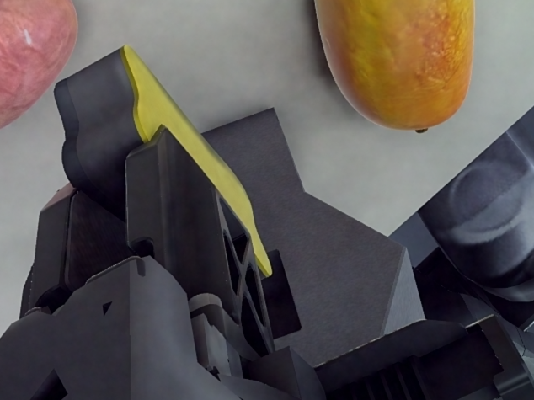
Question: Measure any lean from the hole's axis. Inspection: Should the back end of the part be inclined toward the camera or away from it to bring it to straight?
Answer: The back end should be inclined 10.7° away from the camera.
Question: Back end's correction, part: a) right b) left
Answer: a
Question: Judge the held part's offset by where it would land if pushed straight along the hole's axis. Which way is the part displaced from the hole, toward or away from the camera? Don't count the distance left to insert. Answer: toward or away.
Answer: toward
